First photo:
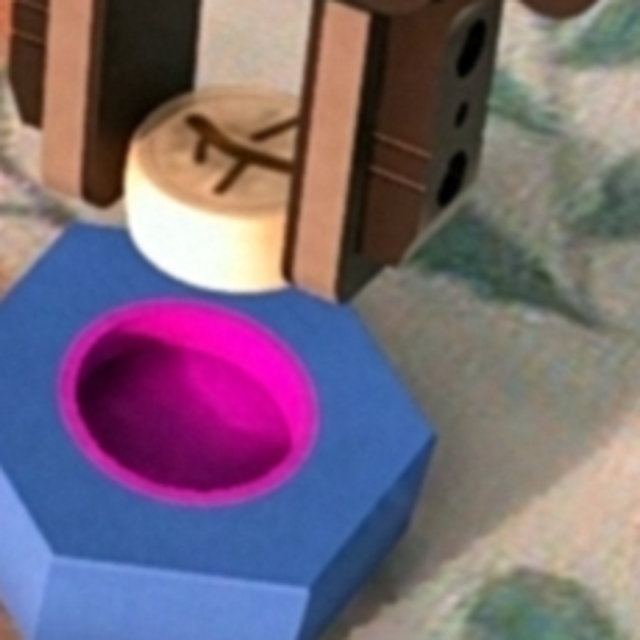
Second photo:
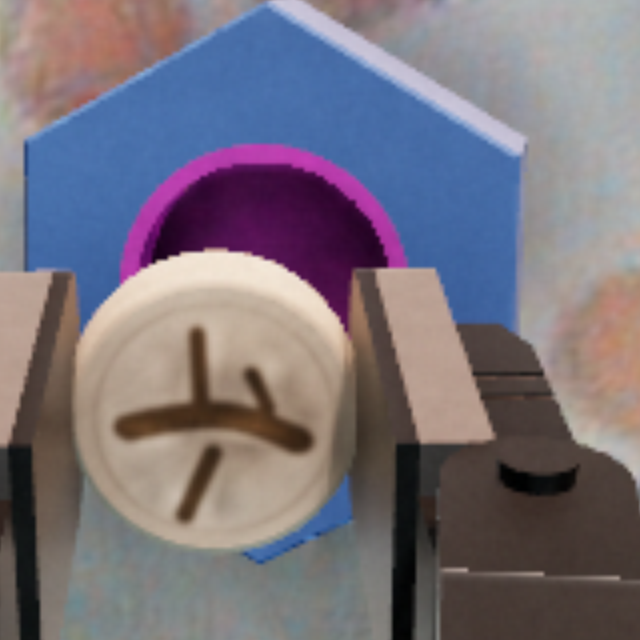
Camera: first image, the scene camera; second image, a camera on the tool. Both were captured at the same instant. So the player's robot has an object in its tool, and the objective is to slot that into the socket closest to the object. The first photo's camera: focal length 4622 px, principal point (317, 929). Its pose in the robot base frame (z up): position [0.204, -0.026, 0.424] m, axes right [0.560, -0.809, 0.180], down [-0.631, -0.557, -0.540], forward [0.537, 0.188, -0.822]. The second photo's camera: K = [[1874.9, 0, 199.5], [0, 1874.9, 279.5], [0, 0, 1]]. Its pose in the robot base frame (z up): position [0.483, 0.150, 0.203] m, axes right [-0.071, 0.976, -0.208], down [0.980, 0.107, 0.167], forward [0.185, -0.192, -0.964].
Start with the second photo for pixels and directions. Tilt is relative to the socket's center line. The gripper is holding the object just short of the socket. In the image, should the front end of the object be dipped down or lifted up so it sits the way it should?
down
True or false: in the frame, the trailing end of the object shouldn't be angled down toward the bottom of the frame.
True
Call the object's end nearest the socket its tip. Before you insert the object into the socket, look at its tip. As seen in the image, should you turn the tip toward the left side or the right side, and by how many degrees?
The right side, 11 degrees
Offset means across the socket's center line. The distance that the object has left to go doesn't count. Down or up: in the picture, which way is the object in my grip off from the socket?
down
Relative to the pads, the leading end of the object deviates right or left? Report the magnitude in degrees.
0 deg
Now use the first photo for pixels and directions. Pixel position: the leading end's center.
(239, 224)
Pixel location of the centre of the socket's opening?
(188, 400)
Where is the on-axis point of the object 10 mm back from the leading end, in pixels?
(242, 151)
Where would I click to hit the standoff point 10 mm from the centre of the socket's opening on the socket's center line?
(202, 344)
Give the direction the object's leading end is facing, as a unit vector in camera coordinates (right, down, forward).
[-0.05, 0.68, 0.73]
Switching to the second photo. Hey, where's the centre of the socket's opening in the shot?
(262, 290)
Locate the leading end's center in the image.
(215, 383)
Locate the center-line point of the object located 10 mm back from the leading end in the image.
(214, 419)
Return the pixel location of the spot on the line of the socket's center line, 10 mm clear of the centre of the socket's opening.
(244, 308)
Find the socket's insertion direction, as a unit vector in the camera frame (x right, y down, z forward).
[0.21, -0.17, 0.96]
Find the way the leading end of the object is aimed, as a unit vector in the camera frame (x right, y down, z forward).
[0.01, -0.25, 0.97]
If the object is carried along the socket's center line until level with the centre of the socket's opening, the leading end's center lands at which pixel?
(267, 325)
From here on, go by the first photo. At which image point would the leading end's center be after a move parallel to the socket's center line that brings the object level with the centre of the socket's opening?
(200, 379)
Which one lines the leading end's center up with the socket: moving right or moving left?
left
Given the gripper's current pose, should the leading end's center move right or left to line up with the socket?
left
